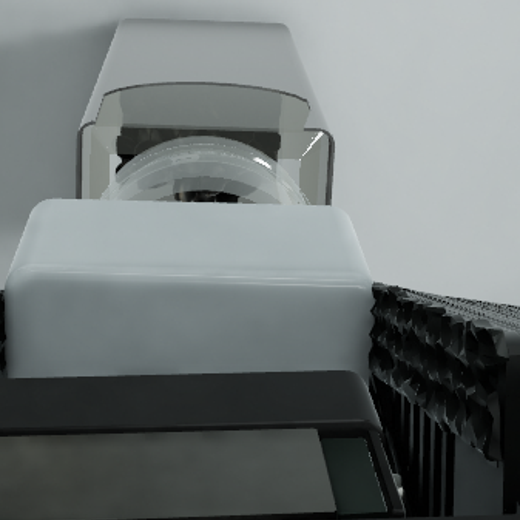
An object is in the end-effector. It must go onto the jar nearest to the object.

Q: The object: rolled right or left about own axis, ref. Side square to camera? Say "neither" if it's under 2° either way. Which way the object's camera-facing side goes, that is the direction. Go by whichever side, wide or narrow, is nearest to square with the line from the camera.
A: neither
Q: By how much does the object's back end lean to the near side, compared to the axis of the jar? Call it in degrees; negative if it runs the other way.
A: -2
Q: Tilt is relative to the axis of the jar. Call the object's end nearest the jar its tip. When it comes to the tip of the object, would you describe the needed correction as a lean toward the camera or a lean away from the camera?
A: Away
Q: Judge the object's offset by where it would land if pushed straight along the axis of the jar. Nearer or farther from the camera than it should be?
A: farther
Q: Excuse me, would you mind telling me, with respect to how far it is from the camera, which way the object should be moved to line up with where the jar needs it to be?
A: Nearer the camera
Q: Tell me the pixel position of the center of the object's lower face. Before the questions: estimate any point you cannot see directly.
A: (187,345)
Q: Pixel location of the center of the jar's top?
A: (202,293)
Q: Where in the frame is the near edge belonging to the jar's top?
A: (203,175)
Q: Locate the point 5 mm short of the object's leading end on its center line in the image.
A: (186,362)
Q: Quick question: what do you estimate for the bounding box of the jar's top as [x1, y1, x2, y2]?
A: [79, 178, 324, 403]
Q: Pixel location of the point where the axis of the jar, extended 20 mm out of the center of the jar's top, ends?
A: (202,350)
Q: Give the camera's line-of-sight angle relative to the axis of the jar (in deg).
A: 30
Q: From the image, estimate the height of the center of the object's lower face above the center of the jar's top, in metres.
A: 0.017
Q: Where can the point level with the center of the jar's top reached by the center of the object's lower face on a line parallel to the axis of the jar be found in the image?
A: (188,296)
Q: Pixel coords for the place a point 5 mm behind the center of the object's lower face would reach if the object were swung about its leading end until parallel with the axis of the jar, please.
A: (186,361)
